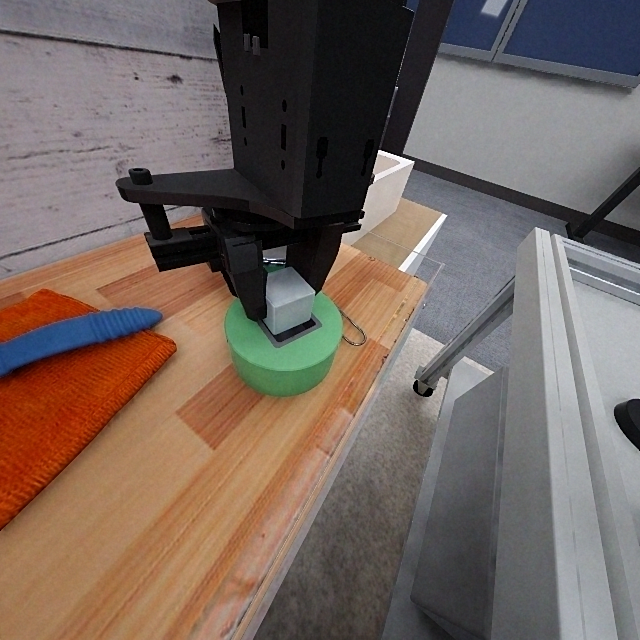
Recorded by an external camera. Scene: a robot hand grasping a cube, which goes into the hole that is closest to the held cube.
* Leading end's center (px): [282, 314]
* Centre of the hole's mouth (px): [286, 318]
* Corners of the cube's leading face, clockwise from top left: [252, 307], [289, 294], [311, 320], [273, 337]
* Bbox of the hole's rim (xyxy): [255, 297, 317, 343]
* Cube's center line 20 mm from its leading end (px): [283, 288]
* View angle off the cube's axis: 42 degrees
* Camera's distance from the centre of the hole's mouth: 13.9 cm
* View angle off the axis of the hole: 41 degrees
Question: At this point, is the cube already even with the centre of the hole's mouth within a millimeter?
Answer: Yes
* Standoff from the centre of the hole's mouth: 1.0 mm
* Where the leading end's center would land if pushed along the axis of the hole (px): [282, 315]
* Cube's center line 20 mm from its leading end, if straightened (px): [283, 288]
